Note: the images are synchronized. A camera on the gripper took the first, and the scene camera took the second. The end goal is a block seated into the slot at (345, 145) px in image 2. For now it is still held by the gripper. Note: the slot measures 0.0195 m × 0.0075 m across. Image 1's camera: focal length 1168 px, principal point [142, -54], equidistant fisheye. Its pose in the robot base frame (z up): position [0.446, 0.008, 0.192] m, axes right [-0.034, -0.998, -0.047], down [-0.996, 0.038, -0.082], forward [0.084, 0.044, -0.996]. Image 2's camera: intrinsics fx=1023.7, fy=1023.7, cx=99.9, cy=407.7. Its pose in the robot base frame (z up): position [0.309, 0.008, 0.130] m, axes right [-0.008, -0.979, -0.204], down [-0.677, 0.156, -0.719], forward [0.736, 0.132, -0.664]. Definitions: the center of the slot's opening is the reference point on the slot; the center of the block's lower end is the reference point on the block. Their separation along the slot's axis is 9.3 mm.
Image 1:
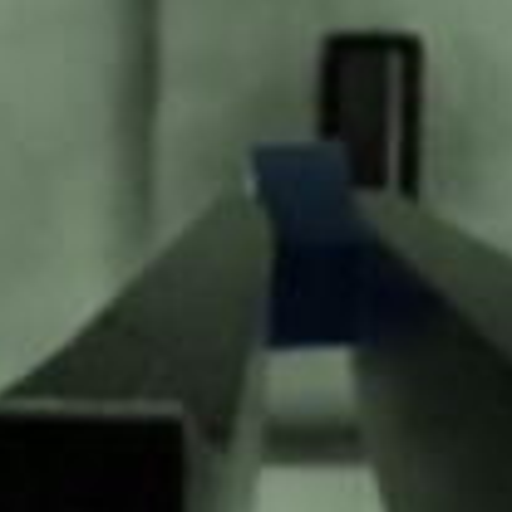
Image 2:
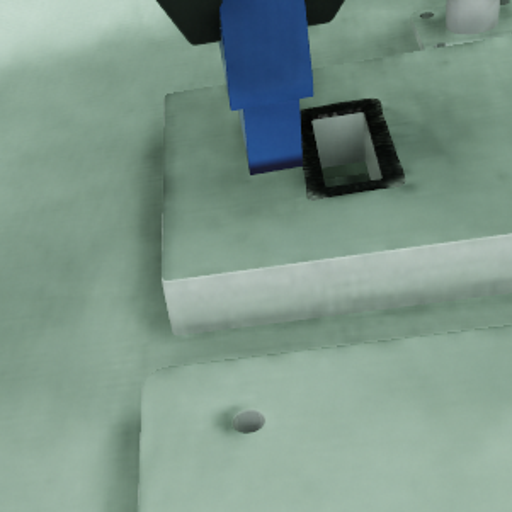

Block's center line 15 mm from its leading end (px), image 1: [299, 258]
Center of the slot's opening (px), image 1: [369, 135]
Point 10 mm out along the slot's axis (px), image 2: [341, 76]
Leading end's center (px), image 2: [266, 126]
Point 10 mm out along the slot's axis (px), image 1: [383, 142]

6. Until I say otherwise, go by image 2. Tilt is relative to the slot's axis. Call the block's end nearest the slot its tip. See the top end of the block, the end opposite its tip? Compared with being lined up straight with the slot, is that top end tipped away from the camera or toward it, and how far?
Toward the camera, 6.2 degrees.

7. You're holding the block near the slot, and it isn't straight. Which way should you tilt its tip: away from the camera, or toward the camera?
toward

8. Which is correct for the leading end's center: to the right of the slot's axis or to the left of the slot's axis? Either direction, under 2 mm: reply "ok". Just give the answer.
Left

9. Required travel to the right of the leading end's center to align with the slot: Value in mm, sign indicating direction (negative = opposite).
9.7
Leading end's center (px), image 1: [286, 218]

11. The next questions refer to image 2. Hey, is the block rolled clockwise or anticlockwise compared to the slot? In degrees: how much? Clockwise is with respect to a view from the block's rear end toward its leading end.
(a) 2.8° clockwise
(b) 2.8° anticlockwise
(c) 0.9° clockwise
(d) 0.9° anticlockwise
b
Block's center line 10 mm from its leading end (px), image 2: [260, 54]

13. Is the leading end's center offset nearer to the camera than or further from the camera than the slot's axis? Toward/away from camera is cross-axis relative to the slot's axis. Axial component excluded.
Nearer

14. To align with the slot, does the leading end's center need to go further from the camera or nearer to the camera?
Further

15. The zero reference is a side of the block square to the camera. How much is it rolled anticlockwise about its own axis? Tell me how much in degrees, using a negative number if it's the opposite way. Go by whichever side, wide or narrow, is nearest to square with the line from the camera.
4.3
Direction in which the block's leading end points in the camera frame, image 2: [0.19, 0.64, 0.74]
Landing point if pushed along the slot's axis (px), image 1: [280, 206]

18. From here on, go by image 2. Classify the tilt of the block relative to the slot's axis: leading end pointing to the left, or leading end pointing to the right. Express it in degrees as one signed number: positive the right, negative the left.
-1.3
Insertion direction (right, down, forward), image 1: [0.05, 0.08, 1.00]
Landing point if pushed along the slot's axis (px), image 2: [273, 190]
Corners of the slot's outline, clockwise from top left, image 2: [310, 115], [363, 106], [384, 178], [324, 187]

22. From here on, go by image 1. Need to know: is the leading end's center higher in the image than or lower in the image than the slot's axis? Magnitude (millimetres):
Lower, 8.3 mm

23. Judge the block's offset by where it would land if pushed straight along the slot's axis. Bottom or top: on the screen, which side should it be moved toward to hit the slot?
top
